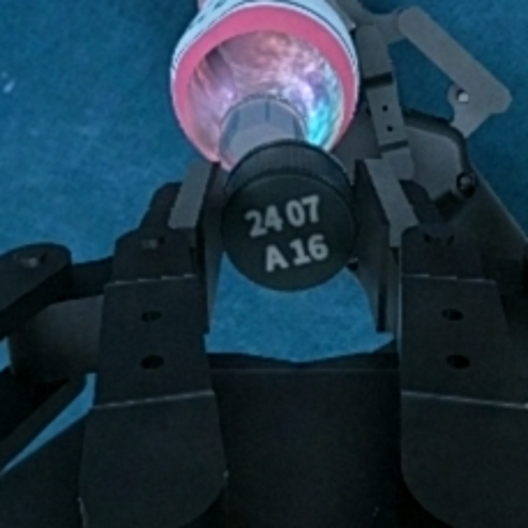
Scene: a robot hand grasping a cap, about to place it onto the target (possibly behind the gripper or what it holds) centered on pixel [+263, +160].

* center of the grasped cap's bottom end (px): (287, 199)
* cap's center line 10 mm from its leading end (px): (288, 217)
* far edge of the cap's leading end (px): (288, 256)
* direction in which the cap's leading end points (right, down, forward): [0.03, -0.34, 0.94]
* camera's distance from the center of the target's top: 19.1 cm
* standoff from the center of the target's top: 30.0 mm
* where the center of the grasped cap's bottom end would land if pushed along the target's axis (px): (284, 144)
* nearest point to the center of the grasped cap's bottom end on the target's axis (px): (262, 216)

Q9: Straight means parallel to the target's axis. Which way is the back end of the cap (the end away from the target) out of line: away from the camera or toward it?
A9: Toward it

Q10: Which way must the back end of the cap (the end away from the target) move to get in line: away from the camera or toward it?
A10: Away from the camera

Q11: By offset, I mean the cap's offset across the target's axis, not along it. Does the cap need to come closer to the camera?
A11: No.

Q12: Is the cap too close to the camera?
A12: Yes.
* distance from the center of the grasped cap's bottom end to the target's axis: 7.8 mm
